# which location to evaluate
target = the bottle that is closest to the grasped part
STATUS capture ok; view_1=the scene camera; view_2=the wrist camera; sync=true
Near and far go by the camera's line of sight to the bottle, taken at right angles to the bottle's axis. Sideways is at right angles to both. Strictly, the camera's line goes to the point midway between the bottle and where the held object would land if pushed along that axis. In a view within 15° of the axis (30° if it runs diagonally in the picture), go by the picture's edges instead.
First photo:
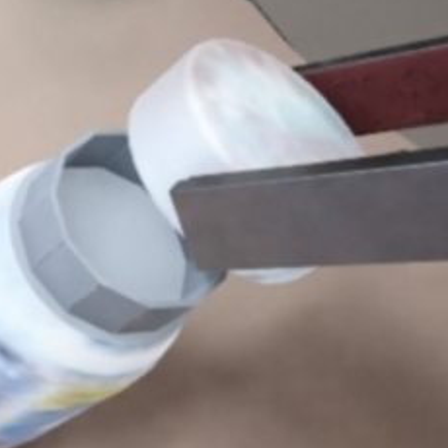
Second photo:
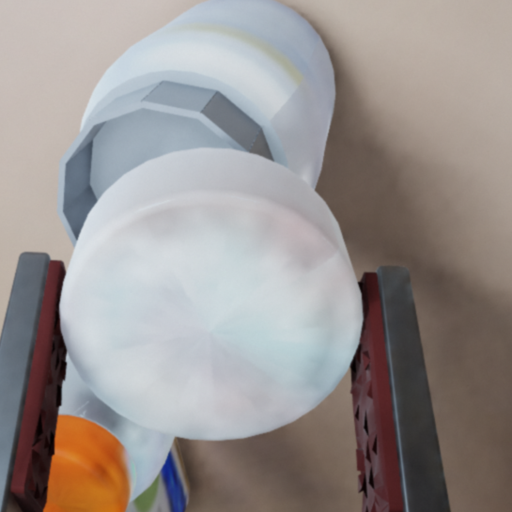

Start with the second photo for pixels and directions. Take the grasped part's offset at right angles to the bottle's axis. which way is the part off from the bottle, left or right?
right

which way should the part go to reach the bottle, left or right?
left

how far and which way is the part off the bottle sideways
14.8 mm right

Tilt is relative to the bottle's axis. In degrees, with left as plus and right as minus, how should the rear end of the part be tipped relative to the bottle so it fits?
+12°

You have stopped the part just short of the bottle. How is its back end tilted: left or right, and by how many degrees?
Right, 12°

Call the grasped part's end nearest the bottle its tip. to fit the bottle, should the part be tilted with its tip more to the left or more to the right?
right
